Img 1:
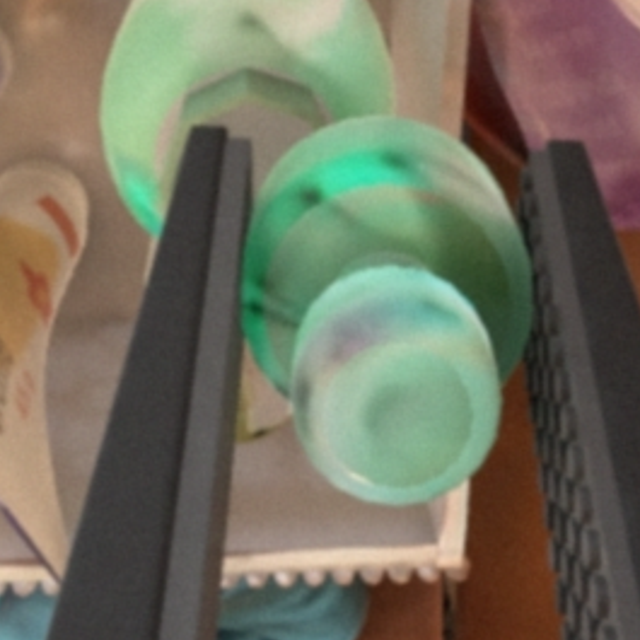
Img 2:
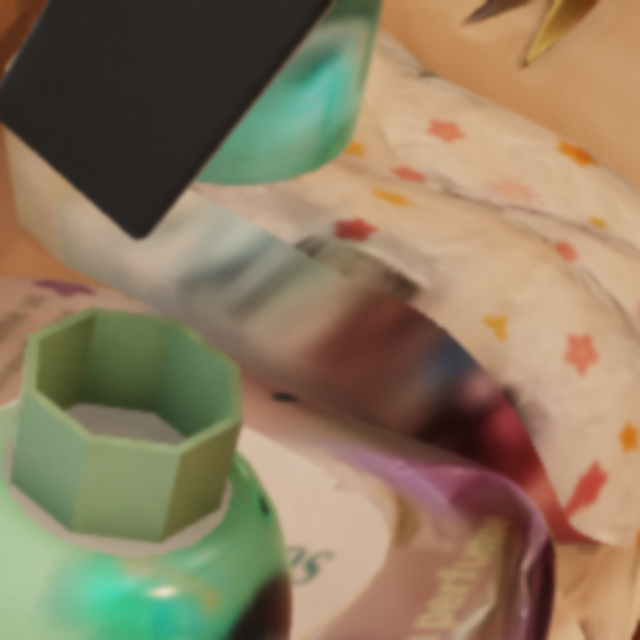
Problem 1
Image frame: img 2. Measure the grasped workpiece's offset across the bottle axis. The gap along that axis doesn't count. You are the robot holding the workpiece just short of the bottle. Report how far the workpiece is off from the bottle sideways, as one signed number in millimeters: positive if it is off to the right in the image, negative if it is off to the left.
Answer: +2.5 mm
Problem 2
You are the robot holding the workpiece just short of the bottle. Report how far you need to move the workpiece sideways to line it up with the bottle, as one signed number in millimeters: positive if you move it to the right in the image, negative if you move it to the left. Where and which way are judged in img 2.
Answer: -2.5 mm
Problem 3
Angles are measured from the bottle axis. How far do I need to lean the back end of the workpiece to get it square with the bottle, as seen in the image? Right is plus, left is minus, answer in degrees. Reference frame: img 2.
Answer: 4°
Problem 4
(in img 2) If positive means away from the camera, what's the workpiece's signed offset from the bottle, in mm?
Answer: +15.6 mm
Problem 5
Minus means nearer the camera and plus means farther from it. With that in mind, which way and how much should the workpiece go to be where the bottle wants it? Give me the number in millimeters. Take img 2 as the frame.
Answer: -15.6 mm
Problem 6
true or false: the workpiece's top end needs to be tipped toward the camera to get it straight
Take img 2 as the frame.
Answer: false
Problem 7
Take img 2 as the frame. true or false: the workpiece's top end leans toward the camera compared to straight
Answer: true
